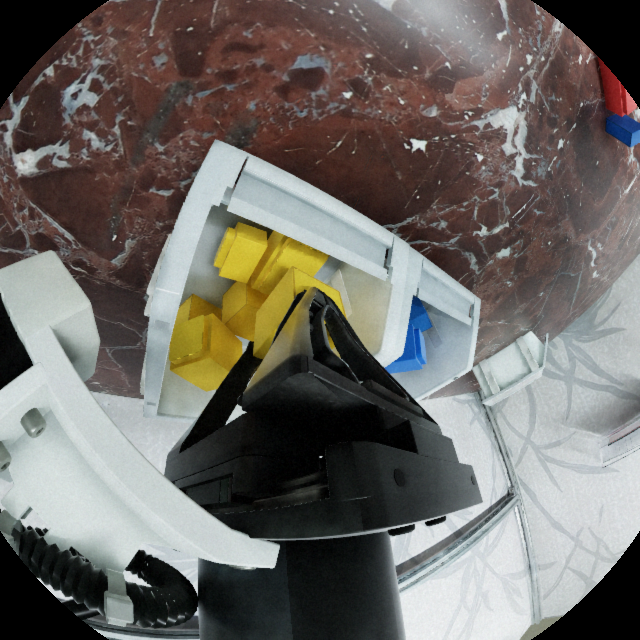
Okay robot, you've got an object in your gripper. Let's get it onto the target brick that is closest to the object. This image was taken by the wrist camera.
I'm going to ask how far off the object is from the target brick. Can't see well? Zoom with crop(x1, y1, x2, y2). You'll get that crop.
crop(220, 210, 390, 380)
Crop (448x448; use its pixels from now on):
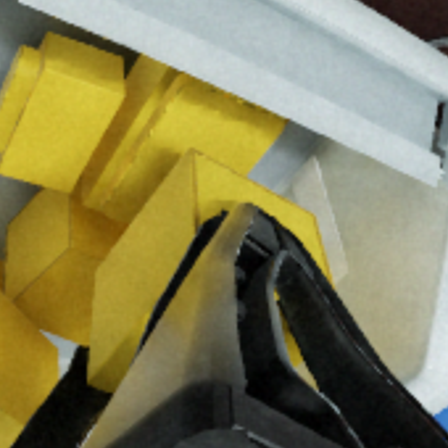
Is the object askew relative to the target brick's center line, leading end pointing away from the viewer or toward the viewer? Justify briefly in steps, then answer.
Leading end at (202, 243)
10 mm back along its center line: (205, 274)
If it were straight, that would be at (209, 279)
The difference has a component of 4.7 px toward the viewer
At about 3.01 px/mm, that's 4.7 / 3.01 = 1.6 mm
Its tail end leans asin(1.6 / 10) = 9° that way, so its leading end points away from the viewer
Final answer: Away
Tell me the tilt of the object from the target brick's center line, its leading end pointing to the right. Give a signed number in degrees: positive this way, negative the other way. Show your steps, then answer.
Leading end at (202, 243)
10 mm back along its center line: (205, 274)
If it were straight, that would be at (209, 279)
The difference has a component of 3.4 px to the left
At about 4.88 px/mm, that's 3.4 / 4.88 = 0.7 mm
Its tail end leans asin(0.7 / 10) = 4° that way, so its leading end points to the right
Final answer: 4
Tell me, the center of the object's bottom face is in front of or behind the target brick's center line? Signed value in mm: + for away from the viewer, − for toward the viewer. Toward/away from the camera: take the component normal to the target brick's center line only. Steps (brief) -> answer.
Leading end at (202, 243), target brick at (190, 170)
Gap along the axis ≈ 17.1 mm
Pushed straight on, it lands at (192, 187)
Its miss has a component of 18.0 px away from the viewer
Scale that way ≈ 3.15 px/mm
Offset = 18.0 / 3.15 = 5.7 mm
Final answer: 5.7
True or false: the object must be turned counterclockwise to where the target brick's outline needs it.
True
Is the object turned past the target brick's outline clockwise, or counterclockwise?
clockwise
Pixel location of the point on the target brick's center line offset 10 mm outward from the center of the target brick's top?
(195, 201)
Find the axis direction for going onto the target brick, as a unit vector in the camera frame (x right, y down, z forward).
[-0.19, -0.79, 0.59]
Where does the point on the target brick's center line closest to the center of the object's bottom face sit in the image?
(199, 225)
